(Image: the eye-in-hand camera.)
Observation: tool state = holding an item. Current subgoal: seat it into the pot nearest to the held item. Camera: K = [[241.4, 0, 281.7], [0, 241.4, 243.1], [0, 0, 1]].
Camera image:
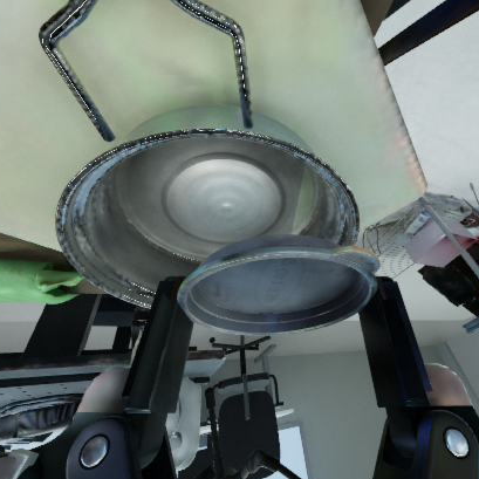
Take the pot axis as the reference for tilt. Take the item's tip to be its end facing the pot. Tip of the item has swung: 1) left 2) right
2
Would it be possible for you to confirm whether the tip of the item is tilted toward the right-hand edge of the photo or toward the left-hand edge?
It is tilted toward the right-hand edge.
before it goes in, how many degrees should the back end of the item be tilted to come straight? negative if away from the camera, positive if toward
+2°
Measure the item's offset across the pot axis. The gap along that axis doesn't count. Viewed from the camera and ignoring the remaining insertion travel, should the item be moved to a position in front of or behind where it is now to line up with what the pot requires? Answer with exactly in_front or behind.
in_front
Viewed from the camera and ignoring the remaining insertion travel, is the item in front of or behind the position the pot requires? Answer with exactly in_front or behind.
behind
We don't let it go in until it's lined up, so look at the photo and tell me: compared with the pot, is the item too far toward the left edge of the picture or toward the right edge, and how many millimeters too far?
Toward the right edge, 17 mm
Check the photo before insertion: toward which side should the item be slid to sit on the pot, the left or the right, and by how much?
The left, 17 mm
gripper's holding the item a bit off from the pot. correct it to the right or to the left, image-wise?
to the left
